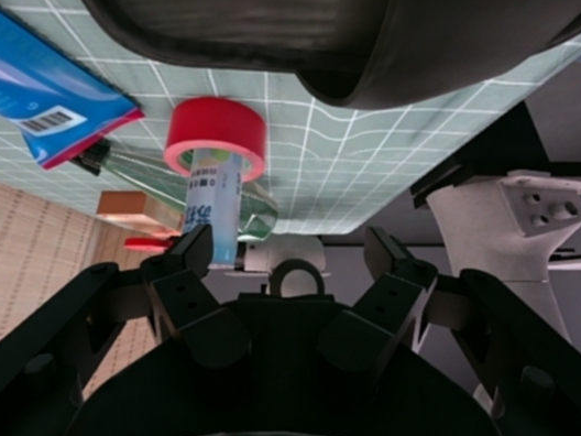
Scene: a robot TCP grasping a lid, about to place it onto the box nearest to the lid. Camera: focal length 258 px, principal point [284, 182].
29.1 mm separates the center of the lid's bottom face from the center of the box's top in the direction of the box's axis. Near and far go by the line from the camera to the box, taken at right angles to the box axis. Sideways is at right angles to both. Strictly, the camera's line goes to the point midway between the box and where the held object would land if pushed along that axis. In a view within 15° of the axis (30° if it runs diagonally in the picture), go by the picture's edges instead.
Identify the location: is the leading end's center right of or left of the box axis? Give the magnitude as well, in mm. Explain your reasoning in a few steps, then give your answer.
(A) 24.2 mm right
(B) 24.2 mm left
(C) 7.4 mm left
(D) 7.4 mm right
Leading end at [150, 241], box at [149, 227]
Gap along the axis ≈ 29.1 mm
Pushed straight on, it lands at [153, 228]
Its miss has a component of 3.7 px right
Scale that way ≈ 0.5 px/mm
Offset = 3.7 / 0.5 = 7.4 mm
=> D
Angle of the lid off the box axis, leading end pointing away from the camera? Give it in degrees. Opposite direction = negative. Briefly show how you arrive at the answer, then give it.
If it were straight, the lid would be seen about 82° from end-on
It's seen about 83° from end-on
Its back end leans 83 - 82 = 1° away from the camera, so its leading end points toward the camera
=> -1
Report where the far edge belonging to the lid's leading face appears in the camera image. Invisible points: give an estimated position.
[150, 244]
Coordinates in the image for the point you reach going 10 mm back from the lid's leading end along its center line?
[149, 246]
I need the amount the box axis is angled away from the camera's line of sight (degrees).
80
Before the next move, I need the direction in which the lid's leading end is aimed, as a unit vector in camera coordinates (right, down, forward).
[0.01, -0.93, 0.37]
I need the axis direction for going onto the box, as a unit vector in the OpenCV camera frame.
[0.01, -0.93, 0.37]
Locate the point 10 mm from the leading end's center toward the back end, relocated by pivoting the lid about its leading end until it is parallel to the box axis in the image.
[149, 246]
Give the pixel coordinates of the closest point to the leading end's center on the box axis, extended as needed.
[146, 241]
